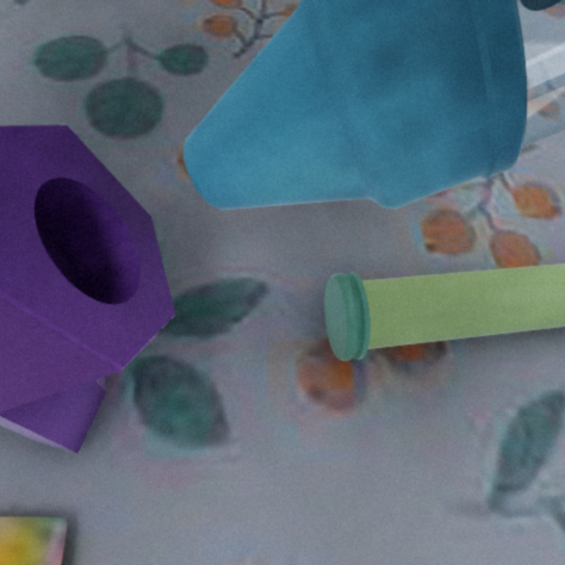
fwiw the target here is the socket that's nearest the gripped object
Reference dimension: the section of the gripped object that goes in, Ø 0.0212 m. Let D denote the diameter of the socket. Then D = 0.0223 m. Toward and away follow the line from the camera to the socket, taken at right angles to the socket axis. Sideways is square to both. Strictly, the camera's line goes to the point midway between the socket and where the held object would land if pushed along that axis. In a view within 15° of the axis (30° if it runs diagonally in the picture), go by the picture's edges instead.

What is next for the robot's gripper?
Move the gripped object 2.1 mm down in the image and 1.5 mm toward the camera. Then guide it straight in.
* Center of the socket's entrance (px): [94, 242]
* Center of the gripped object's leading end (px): [202, 176]
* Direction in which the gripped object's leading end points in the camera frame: [-0.91, 0.30, 0.29]
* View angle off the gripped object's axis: 70°
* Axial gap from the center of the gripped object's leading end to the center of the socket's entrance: 22.5 mm
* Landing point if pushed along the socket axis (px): [92, 228]
